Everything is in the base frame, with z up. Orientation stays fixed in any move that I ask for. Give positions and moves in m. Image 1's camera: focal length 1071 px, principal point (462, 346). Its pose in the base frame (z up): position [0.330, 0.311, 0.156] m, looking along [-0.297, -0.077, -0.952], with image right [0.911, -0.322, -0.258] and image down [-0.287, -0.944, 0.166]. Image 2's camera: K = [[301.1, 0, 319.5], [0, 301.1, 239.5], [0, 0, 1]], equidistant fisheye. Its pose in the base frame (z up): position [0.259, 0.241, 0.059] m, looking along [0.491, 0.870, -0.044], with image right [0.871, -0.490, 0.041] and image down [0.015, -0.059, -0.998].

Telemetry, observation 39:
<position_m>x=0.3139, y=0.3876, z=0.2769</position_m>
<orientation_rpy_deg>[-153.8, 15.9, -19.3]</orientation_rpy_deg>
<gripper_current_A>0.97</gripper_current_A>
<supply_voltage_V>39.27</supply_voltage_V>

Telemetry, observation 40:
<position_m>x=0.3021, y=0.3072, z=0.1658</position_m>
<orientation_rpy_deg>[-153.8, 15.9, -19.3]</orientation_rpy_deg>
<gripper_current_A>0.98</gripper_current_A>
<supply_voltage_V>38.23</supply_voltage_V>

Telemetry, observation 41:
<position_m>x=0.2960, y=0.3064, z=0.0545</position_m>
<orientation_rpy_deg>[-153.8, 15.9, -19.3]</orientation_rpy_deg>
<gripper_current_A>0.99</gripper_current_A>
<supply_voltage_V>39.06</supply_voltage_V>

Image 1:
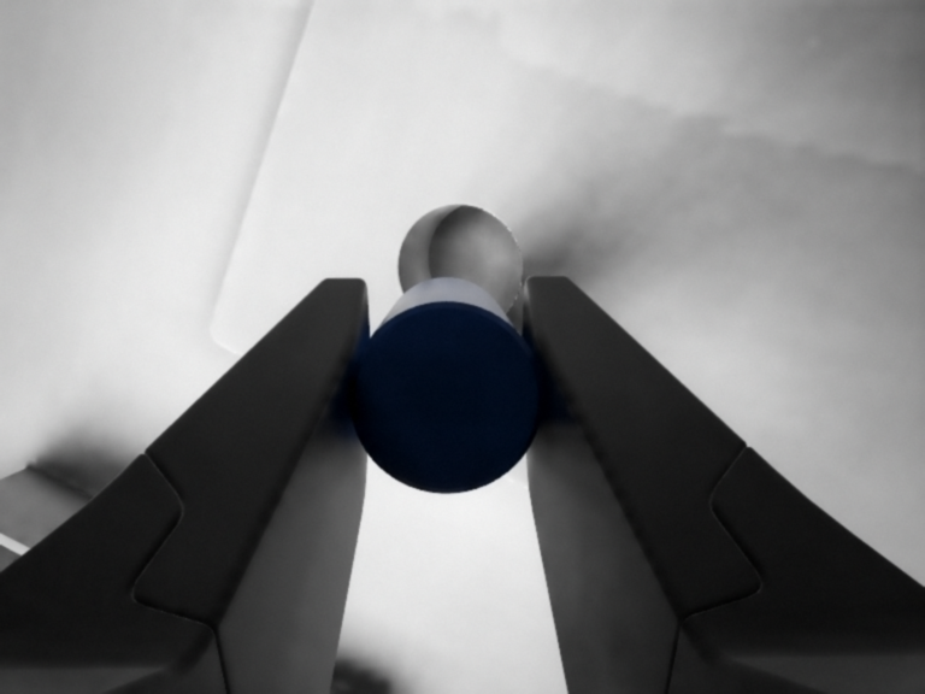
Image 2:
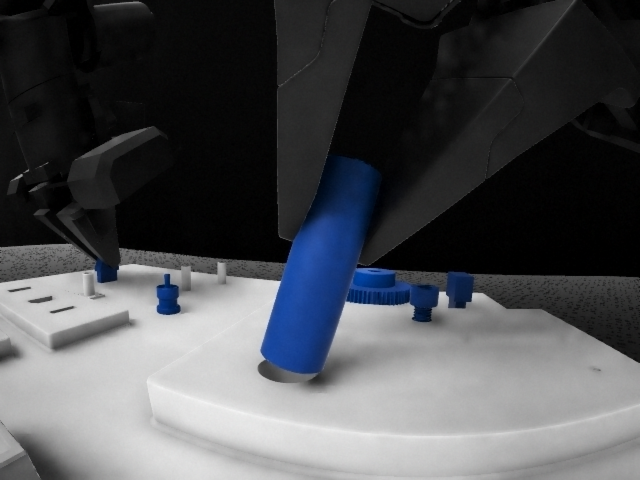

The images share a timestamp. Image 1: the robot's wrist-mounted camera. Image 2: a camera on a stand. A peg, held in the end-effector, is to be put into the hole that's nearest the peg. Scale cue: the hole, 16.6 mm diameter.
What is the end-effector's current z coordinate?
0.0545 m
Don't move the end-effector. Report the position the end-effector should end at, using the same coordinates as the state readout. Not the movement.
x=0.2960, y=0.3064, z=0.0545
